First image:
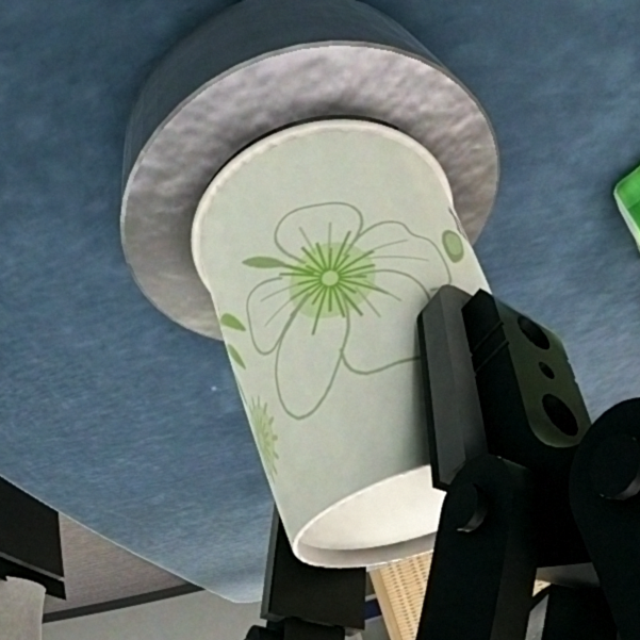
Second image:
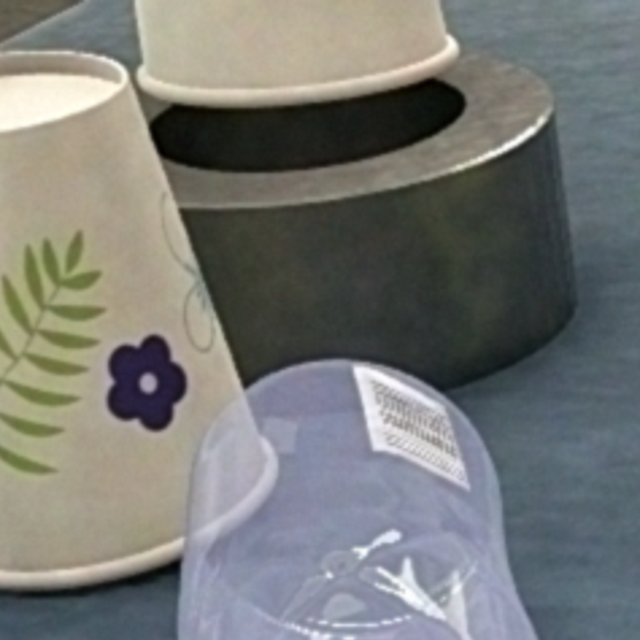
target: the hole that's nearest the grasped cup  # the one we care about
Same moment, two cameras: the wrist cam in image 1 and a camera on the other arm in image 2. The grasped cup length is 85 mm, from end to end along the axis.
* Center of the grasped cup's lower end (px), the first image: (324, 238)
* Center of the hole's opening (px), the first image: (322, 226)
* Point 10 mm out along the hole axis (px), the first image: (330, 248)
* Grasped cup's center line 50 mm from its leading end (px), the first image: (374, 376)
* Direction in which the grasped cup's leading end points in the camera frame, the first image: [-0.27, -0.82, 0.51]
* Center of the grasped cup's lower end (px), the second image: (296, 72)
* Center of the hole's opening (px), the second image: (301, 118)
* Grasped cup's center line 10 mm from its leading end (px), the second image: (287, 27)
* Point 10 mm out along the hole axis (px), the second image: (292, 74)
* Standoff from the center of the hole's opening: 9.4 mm
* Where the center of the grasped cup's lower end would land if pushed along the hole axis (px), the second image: (304, 113)
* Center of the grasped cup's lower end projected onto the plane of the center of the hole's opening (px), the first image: (316, 218)
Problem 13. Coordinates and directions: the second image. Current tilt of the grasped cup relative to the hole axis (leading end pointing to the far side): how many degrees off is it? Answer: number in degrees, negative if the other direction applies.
-4
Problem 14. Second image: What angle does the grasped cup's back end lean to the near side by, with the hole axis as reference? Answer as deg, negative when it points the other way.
-4
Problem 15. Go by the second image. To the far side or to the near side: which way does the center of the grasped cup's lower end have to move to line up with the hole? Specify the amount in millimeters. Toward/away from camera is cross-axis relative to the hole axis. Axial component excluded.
Near side, 3.9 mm
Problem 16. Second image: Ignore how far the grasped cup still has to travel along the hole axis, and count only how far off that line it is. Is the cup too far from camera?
Yes
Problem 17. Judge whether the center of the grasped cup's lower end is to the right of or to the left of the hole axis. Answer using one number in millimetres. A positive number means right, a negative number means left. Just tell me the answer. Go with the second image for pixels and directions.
0.8
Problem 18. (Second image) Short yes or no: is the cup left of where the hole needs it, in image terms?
No
